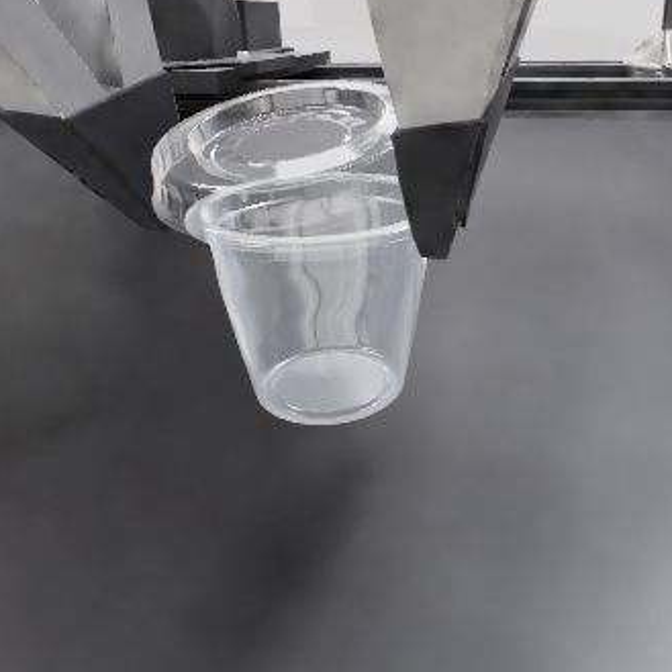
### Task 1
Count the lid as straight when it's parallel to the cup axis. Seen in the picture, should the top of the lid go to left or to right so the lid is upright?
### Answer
right
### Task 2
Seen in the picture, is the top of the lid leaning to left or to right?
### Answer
left
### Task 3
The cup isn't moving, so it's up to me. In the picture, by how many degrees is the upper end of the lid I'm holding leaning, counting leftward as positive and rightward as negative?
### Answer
7°
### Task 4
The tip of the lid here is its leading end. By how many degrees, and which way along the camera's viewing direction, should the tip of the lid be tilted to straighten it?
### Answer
12° toward the camera
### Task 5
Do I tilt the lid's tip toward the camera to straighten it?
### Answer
Yes.
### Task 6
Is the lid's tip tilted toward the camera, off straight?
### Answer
No.
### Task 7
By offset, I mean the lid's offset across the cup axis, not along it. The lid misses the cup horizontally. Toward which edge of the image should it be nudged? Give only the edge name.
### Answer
right
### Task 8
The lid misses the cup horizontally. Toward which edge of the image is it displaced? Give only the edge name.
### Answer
left
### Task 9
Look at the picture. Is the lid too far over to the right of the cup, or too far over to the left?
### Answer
left
